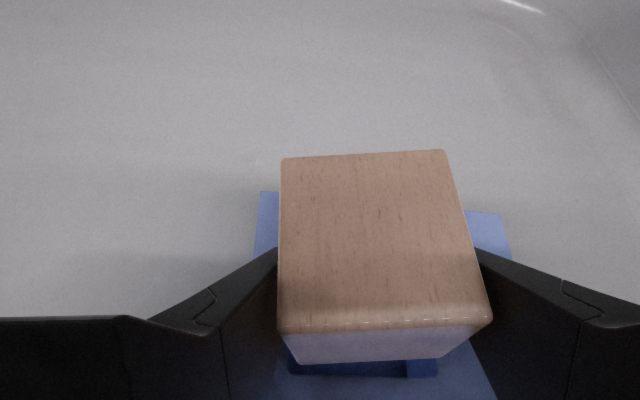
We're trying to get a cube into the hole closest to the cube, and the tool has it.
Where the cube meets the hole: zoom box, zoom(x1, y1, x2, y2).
zoom(220, 120, 500, 400)
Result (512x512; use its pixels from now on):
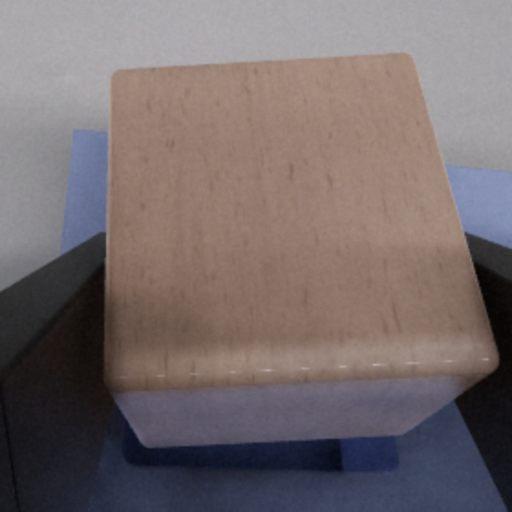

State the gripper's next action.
Tilt the cube's top 12° right, pivoting on its lower end. Turn it 3° clockwise, as seen from its top. Then guide it straight in.
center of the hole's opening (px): x=258, y=323
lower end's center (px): x=260, y=308
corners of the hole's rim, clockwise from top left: x=135, y=194, x=363, y=213, x=400, y=473, x=122, y=465
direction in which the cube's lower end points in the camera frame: [0.04, 0.53, 0.85]
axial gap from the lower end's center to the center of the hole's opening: 6.9 mm
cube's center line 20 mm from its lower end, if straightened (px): x=293, y=271
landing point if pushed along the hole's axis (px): x=250, y=319
